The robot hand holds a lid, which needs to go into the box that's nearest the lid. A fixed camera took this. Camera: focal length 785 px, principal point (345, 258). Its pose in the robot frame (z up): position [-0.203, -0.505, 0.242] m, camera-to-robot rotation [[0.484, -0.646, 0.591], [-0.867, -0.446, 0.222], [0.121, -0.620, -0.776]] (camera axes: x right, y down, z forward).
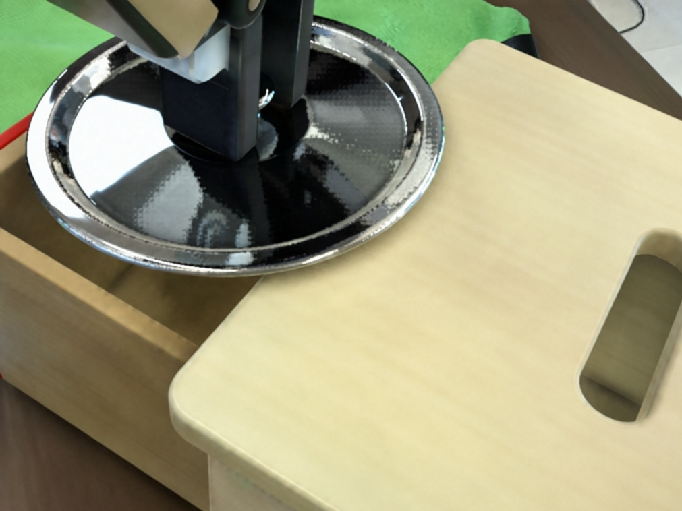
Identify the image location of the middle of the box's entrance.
(272, 183)
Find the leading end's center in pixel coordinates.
(239, 127)
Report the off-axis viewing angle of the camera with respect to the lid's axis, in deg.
51.5
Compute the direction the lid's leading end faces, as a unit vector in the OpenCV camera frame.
[-0.02, 0.67, 0.75]
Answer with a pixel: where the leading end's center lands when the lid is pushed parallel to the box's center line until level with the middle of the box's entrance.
(238, 181)
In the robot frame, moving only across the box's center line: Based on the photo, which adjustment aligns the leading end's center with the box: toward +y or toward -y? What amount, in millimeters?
7.5 mm -y
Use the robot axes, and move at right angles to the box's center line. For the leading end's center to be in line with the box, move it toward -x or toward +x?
+x
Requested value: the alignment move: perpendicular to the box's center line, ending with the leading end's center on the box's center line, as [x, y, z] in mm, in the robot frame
[4.5, -7.5, 0.0]
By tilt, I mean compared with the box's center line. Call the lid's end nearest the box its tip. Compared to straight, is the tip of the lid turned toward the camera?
Yes
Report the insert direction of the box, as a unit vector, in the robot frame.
[0.00, 0.00, -1.00]
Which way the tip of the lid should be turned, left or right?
It should be turned to the left.
